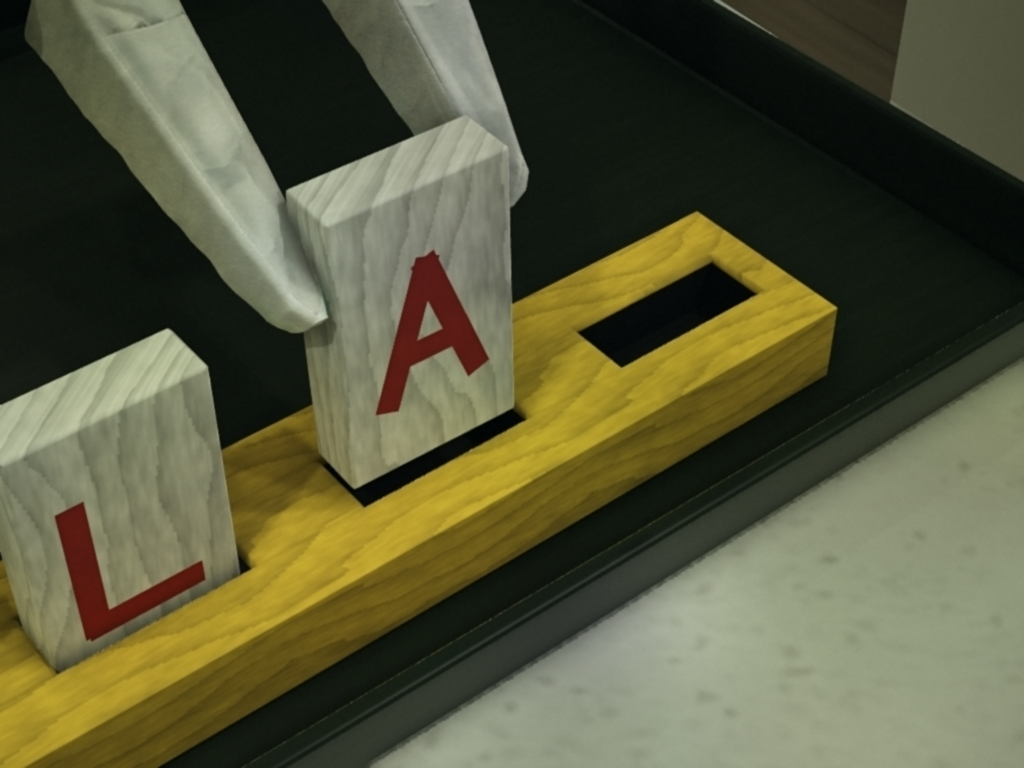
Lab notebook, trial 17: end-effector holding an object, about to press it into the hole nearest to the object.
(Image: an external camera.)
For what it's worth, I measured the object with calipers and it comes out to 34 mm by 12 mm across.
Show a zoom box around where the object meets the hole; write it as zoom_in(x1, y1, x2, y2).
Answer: zoom_in(100, 50, 650, 600)
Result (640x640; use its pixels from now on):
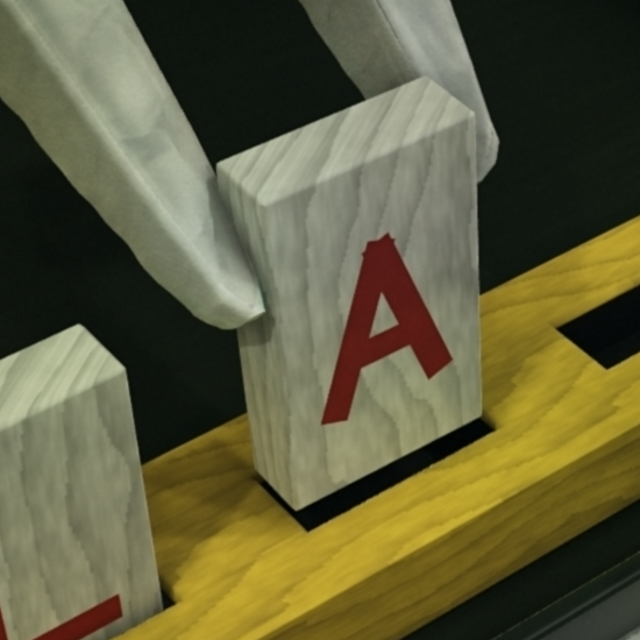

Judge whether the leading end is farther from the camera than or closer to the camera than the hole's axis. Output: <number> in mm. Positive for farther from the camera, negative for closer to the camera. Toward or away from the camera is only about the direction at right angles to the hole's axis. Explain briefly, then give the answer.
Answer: Leading end at x=370, y=443, hole at x=378, y=451
Gap along the axis ≈ 4.3 mm
Pushed straight in, it lands at x=371, y=464
Its miss has a component of 12.2 px closer to the camera
Scale that way ≈ 4.57 px/mm
Offset = 12.2 / 4.57 = 2.7 mm
Answer: -2.7

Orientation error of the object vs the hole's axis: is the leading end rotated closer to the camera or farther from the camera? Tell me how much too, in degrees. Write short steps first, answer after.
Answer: If it were straight, the object would be seen about 46° from end-on
It's seen about 47° from end-on
Its rear end leans 47 - 46 = 1° farther from the camera, so its leading end points closer to the camera
Answer: 1° closer

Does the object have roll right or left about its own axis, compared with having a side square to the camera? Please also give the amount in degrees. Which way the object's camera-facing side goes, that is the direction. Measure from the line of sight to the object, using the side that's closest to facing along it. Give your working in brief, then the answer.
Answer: Across its leading end, its midline runs from x=273, y=492 to x=461, y=396
Square to the camera, that would run from x=256, y=451 to x=482, y=434
So it's rolled about 31° right
Answer: 31° right

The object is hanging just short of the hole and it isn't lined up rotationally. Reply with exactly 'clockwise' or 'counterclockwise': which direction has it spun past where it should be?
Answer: clockwise

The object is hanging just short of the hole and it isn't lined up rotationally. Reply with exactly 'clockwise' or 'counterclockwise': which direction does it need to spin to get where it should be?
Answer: counterclockwise

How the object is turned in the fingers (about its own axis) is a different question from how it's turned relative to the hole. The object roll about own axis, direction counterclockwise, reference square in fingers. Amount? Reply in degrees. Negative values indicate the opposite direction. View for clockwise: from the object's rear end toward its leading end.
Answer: 0
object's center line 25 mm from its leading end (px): x=360, y=315
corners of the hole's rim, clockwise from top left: x=252, y=477, x=444, y=377, x=500, y=426, x=307, y=531
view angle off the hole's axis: 46°
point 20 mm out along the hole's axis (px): x=373, y=352
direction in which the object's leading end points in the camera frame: [0.02, 0.74, 0.67]
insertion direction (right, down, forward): [0.00, 0.74, 0.67]
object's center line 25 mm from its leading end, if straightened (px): x=363, y=315
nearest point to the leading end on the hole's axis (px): x=377, y=430
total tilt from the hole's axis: 1°
